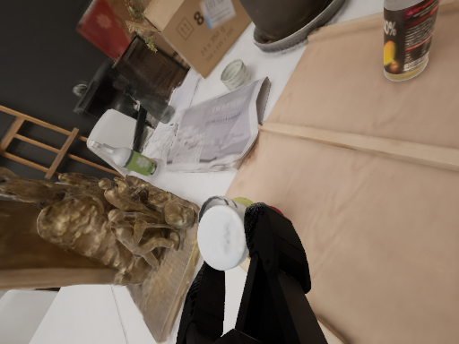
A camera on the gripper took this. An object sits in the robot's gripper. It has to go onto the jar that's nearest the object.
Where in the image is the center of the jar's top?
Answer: [211, 214]
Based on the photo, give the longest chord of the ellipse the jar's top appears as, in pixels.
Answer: 41 px
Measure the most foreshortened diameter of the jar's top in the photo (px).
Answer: 28 px
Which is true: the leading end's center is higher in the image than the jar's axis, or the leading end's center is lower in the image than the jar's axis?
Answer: Lower
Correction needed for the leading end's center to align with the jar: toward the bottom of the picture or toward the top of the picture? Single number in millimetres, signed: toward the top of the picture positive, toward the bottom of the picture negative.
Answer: 17.7
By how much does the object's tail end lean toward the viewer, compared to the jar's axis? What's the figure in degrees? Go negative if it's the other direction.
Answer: 3
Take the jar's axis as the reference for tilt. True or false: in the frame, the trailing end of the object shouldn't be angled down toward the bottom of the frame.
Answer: True
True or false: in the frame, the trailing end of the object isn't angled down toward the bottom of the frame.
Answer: False
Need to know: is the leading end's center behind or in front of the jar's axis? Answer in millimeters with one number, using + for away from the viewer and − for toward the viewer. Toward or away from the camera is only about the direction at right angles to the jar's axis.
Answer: -53.0
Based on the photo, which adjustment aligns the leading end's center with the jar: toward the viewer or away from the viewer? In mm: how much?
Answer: Away, 53.0 mm
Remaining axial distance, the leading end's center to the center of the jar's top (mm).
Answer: 28.0 mm
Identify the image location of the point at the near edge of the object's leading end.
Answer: [251, 243]
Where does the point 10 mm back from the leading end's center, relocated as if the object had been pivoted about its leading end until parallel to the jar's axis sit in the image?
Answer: [219, 234]
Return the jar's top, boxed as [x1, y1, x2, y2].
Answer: [197, 195, 227, 235]
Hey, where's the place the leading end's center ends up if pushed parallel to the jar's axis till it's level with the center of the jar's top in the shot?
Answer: [241, 238]
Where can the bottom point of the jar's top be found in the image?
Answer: [206, 235]
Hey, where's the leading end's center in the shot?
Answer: [225, 235]
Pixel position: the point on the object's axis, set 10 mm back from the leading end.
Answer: [219, 236]
